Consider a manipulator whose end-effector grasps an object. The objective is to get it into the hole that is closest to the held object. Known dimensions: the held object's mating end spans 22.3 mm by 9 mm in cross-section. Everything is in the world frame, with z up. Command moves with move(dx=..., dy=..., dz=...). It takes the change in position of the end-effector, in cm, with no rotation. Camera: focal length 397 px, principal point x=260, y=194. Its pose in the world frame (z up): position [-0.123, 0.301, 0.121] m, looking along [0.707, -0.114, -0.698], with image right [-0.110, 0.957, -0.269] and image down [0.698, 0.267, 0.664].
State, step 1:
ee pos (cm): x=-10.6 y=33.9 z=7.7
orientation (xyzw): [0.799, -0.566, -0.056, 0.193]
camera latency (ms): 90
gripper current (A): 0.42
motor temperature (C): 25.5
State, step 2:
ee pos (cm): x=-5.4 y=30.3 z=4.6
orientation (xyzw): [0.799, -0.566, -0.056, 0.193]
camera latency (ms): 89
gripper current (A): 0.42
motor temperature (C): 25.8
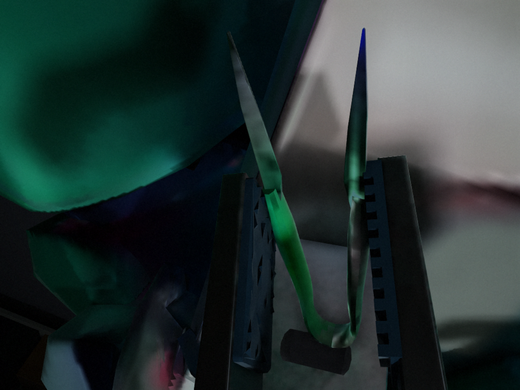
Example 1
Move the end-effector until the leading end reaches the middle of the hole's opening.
move(dx=0.3, dy=-0.6, dz=0.6)
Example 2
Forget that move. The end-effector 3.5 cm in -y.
move(dx=0.0, dy=-3.5, dz=0.0)
